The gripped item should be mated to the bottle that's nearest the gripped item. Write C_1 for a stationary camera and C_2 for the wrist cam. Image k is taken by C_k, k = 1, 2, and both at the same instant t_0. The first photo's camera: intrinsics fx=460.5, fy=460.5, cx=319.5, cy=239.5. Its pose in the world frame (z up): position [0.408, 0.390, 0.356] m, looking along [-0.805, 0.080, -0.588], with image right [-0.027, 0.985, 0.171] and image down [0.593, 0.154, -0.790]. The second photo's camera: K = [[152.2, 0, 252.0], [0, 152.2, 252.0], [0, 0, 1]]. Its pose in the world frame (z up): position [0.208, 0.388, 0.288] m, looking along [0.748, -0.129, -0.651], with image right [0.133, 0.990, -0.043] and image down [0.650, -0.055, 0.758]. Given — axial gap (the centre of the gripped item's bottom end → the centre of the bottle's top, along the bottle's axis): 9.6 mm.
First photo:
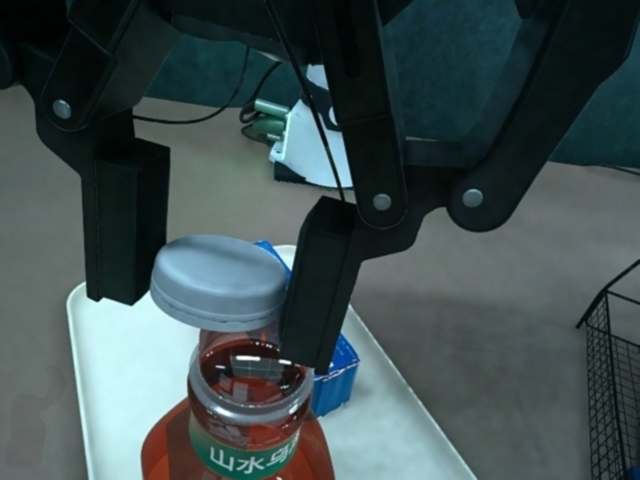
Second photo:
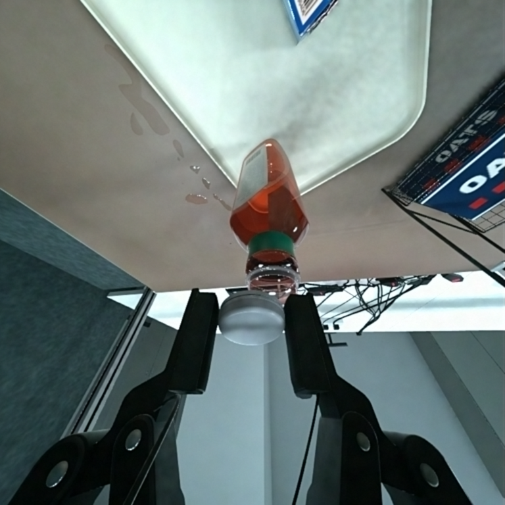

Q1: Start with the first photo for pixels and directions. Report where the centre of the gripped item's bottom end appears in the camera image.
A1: (218, 294)
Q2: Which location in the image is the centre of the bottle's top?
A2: (257, 336)
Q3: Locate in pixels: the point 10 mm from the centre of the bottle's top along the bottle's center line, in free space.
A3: (260, 314)
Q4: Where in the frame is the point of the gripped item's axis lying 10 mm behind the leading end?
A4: (224, 265)
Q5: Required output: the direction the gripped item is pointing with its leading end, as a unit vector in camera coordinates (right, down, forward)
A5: [-0.25, 0.90, 0.35]
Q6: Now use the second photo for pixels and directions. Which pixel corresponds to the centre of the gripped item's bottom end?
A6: (251, 311)
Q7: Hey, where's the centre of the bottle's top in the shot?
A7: (272, 300)
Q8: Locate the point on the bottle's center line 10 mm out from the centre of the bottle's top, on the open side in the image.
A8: (273, 315)
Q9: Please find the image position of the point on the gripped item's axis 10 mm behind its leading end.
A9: (251, 326)
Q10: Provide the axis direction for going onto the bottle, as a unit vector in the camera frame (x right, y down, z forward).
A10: [0.04, -0.76, 0.65]
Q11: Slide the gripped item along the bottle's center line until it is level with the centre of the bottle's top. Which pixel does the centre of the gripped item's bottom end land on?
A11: (252, 297)
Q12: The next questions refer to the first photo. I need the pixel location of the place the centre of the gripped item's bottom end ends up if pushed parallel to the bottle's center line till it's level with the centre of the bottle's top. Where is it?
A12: (217, 315)
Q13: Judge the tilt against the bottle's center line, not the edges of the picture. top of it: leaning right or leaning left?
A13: right
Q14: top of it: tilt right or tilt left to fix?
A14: left
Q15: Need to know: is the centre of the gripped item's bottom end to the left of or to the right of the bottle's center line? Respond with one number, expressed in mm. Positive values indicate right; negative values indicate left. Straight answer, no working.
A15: -13.0
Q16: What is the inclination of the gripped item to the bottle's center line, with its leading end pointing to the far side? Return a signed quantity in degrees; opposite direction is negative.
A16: -15
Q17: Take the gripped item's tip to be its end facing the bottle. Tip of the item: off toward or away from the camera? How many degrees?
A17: Toward, 15°
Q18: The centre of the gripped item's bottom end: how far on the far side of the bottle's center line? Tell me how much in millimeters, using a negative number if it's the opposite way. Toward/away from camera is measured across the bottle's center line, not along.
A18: 7.7
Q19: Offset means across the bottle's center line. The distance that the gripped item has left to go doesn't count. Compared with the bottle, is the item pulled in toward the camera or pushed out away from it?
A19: Pushed out
